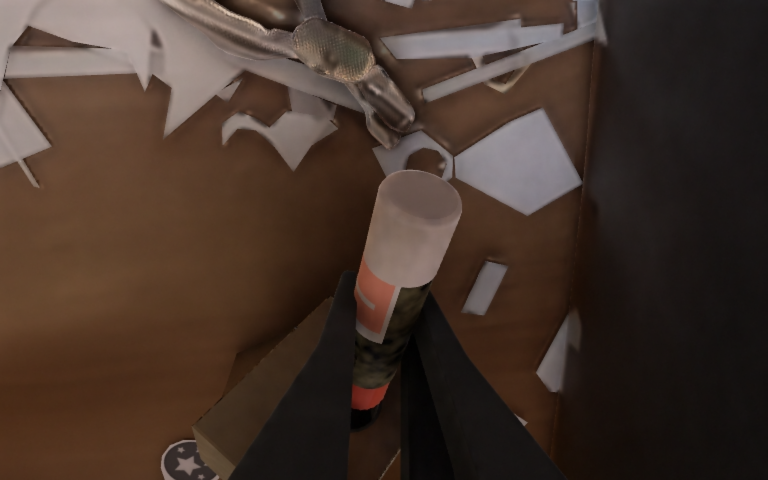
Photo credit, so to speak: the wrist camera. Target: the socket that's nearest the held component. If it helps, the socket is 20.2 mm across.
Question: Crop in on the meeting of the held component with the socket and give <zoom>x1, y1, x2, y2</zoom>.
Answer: <zoom>240, 270, 450, 480</zoom>
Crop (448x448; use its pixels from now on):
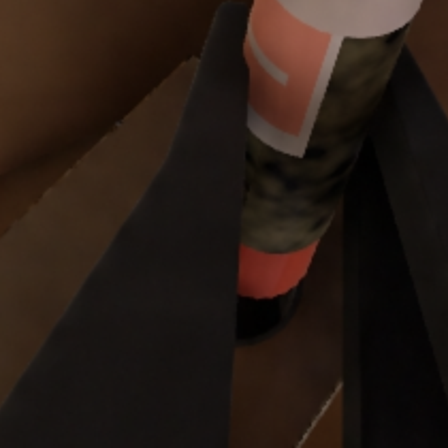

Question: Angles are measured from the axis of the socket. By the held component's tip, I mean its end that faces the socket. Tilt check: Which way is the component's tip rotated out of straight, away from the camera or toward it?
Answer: The tip is rotated 4° toward the camera.

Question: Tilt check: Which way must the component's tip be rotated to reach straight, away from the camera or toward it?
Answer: The tip must be rotated 4° away from the camera.
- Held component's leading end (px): (256, 248)
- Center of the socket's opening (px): (234, 276)
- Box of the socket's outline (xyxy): [171, 218, 296, 340]
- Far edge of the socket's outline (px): (253, 221)
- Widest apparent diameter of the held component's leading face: 110 px
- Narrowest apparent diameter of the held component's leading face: 99 px
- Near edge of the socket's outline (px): (214, 336)
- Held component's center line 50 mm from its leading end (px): (322, 42)
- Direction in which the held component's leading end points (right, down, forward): [-0.19, 0.70, 0.69]
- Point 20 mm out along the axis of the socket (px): (253, 221)
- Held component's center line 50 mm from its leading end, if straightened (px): (319, 65)
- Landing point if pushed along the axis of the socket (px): (244, 281)
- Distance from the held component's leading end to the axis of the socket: 1.8 mm
